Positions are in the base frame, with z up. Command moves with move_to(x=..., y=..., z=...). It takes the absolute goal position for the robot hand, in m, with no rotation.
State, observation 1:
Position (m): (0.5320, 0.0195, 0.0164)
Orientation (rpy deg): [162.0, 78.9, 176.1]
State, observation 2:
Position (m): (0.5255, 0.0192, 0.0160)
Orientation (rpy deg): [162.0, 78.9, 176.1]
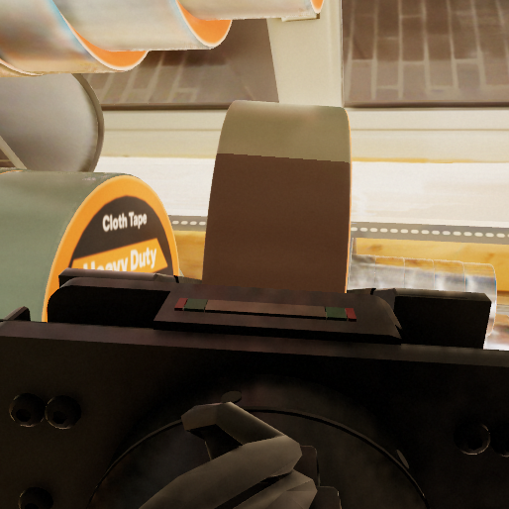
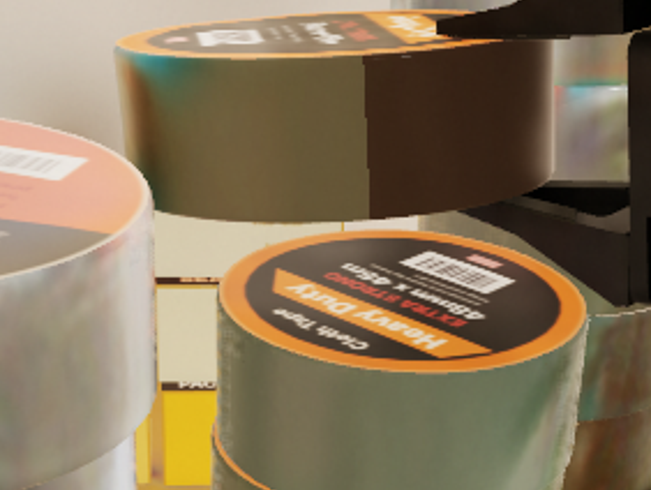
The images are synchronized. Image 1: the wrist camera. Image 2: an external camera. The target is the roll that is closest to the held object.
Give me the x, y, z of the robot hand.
(0.5255, 0.0192, 0.0160)
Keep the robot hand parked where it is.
move_to(x=0.5255, y=0.0192, z=0.0160)
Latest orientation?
[162.0, 78.9, 176.1]
